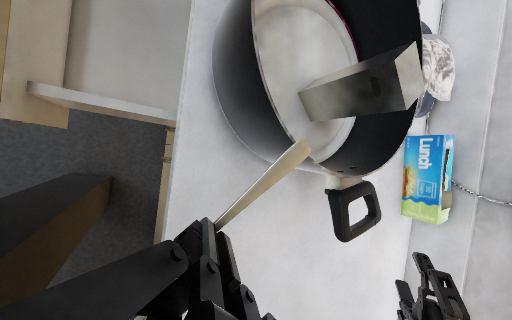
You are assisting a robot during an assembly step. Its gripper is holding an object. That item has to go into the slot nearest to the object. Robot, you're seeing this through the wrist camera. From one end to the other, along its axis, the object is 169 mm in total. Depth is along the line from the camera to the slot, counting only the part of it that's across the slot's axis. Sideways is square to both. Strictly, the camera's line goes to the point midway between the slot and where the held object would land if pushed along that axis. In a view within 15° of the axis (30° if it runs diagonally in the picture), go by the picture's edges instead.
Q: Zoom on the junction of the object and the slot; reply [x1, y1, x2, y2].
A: [210, 60, 400, 250]
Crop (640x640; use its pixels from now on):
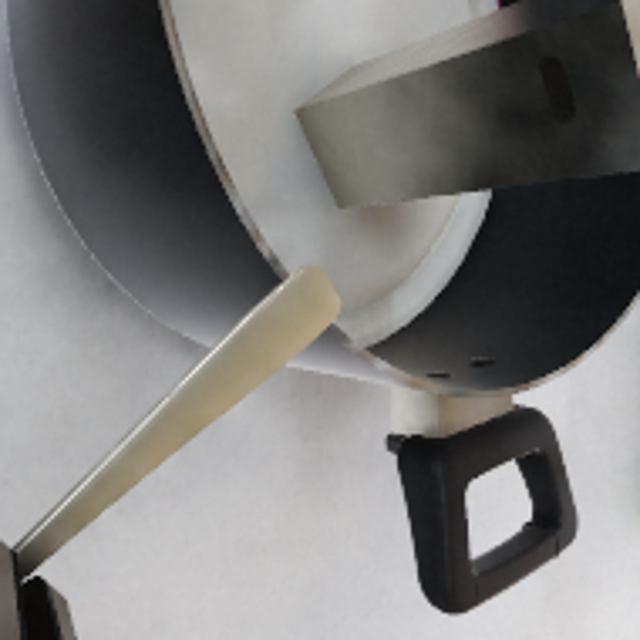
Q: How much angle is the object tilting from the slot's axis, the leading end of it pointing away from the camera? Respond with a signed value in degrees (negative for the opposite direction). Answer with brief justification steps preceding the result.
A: If it were straight, the object would be seen about 55° from end-on
It's seen about 68° from end-on
Its tail end leans 68 - 55 = 13° further from the camera, so its leading end points nearer to the camera
Final answer: -13
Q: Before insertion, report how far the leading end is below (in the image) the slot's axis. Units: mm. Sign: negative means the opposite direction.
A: -3.5
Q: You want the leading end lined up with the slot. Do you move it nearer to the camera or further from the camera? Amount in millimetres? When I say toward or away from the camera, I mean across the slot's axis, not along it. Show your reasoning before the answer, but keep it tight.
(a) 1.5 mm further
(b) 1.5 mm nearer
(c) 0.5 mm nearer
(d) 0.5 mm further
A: Leading end at [329, 284], slot at [558, 90]
Gap along the axis ≈ 87.7 mm
Pushed straight in, it lands at [543, 85]
Its miss has a component of 6.3 px further from the camera
Scale that way ≈ 4.07 px/mm
Offset = 6.3 / 4.07 = 1.5 mm
Final answer: b
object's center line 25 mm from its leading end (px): [241, 364]
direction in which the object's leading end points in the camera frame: [0.74, -0.65, 0.13]
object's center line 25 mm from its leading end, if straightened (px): [248, 359]
